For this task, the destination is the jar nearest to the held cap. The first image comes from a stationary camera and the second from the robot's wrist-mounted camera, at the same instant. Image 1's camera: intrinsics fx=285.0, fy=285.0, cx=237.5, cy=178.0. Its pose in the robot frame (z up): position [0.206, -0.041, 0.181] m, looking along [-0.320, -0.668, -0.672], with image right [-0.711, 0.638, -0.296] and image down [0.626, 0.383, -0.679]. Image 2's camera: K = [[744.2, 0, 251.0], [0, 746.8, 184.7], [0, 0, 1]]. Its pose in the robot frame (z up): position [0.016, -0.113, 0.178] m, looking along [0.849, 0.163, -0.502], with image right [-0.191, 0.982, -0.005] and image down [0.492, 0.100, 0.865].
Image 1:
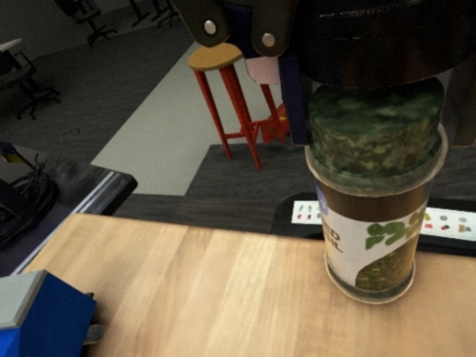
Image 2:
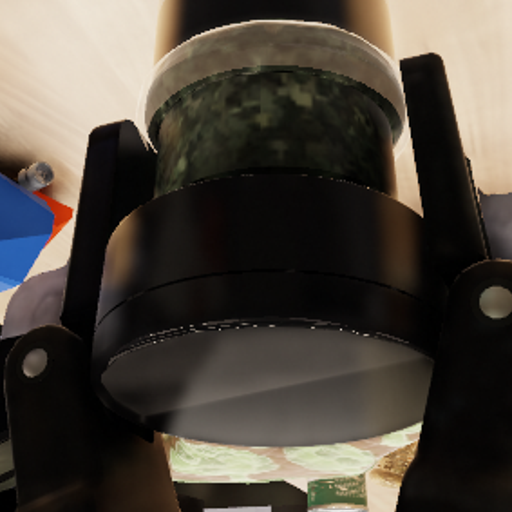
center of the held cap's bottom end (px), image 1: (378, 52)
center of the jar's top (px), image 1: (370, 95)
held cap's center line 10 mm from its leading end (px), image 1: (380, 19)
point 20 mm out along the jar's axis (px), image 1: (371, 36)
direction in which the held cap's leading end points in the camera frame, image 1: [0.25, 0.74, 0.63]
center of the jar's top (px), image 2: (275, 231)
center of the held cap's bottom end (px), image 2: (273, 269)
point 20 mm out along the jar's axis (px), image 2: (277, 347)
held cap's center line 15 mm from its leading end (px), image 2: (273, 365)
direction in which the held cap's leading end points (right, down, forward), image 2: [0.01, -0.82, 0.57]
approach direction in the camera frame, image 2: [0.00, -0.86, 0.50]
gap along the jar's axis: 10.7 mm
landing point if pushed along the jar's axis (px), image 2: (272, 206)
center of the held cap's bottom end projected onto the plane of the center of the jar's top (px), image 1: (377, 82)

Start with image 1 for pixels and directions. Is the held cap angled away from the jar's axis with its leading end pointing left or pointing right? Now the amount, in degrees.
left, 1°

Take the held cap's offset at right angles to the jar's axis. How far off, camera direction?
8.3 mm too far from the camera.

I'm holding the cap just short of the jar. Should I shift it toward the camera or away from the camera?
I should shift it toward the camera.

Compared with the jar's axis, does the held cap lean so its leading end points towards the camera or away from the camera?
towards

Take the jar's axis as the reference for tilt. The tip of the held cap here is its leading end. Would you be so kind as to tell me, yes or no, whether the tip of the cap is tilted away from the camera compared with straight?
No
